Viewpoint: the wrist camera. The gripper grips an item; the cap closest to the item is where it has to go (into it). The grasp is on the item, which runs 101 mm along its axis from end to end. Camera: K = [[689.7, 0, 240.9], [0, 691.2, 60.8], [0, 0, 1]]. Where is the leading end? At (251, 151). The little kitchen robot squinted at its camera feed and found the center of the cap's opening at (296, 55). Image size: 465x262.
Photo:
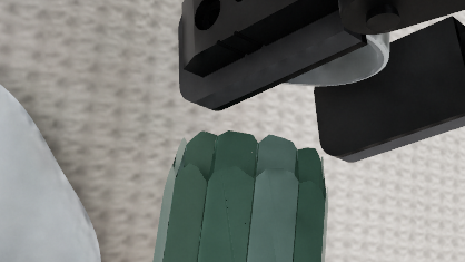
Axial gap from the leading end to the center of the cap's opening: 21 mm

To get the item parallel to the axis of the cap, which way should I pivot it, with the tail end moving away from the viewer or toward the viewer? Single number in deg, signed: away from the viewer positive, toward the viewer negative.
2

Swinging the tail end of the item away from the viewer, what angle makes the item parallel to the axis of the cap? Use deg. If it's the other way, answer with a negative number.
2

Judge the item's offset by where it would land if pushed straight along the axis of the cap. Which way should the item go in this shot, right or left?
It should go right.

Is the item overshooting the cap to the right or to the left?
left
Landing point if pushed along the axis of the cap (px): (261, 55)
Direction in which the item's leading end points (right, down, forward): [0.11, -0.92, 0.38]
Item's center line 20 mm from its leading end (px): (240, 250)
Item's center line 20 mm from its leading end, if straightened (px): (241, 251)
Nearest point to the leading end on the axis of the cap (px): (288, 153)

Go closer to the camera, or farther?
Closer.

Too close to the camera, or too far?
Too far.
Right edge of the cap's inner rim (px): (378, 63)
